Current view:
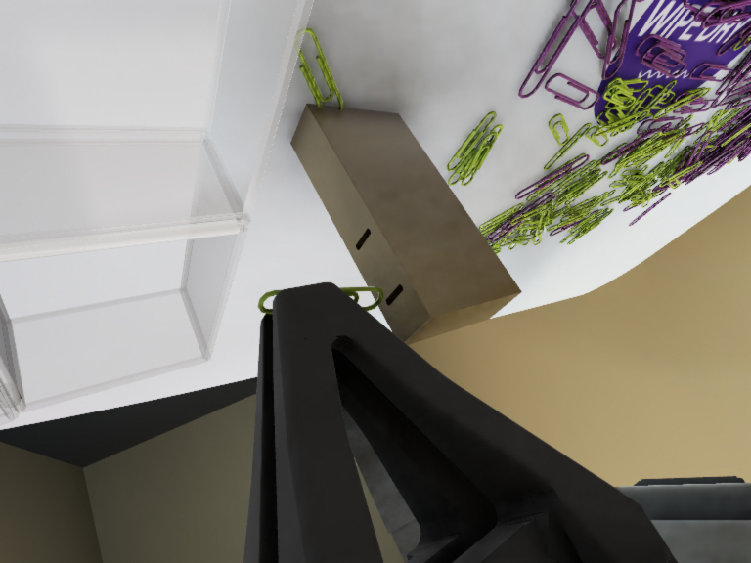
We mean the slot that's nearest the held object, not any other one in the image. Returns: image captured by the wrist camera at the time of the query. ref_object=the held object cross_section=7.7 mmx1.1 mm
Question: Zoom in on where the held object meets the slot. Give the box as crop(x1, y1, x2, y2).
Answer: crop(320, 230, 420, 330)
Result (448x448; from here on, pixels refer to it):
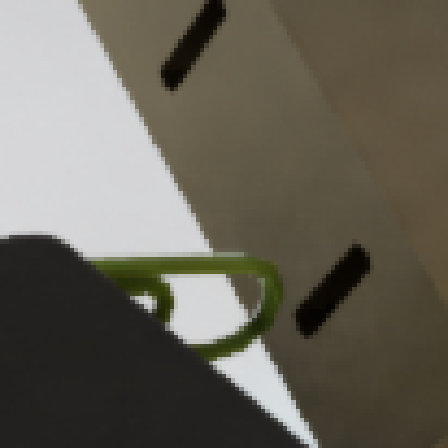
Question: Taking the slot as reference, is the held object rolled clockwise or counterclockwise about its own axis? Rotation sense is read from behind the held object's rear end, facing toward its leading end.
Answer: counterclockwise
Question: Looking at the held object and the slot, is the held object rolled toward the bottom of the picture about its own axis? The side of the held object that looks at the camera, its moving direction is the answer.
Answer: no
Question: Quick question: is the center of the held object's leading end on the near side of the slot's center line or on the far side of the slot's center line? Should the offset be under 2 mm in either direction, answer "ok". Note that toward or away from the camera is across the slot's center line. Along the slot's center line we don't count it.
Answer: ok
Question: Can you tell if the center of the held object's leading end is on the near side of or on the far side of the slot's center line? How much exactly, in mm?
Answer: 0.2 mm to the near side
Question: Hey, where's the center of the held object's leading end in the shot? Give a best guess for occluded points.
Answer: (277, 305)
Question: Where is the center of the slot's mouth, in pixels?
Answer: (331, 291)
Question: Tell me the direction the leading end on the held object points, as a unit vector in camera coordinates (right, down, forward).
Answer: [0.82, -0.02, 0.57]
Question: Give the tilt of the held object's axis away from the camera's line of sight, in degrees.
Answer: 55
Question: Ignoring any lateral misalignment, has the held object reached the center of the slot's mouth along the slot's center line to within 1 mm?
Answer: no
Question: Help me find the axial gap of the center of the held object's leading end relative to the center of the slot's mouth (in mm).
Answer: 4.4
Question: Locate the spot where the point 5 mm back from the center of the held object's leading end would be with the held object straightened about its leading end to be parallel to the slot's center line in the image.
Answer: (208, 320)
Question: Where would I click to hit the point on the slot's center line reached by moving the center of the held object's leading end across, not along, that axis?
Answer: (274, 303)
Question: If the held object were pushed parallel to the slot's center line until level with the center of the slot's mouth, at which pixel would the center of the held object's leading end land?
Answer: (334, 292)
